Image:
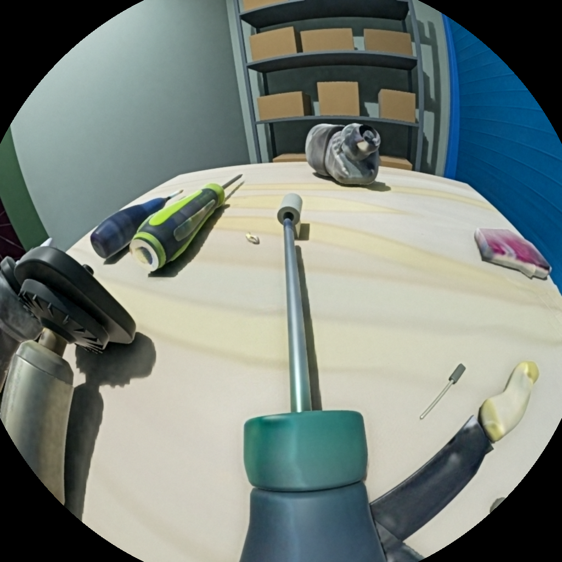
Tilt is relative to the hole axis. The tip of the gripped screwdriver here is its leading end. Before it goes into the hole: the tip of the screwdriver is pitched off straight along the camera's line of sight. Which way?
Away from the lens
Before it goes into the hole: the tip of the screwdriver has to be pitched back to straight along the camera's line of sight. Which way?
Toward the lens
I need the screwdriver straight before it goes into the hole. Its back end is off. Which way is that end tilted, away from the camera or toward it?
Toward the camera.
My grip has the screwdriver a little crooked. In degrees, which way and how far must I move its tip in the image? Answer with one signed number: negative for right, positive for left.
-8.9°
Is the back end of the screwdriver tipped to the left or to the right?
right
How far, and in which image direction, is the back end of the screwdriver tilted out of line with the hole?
8.9° to the right
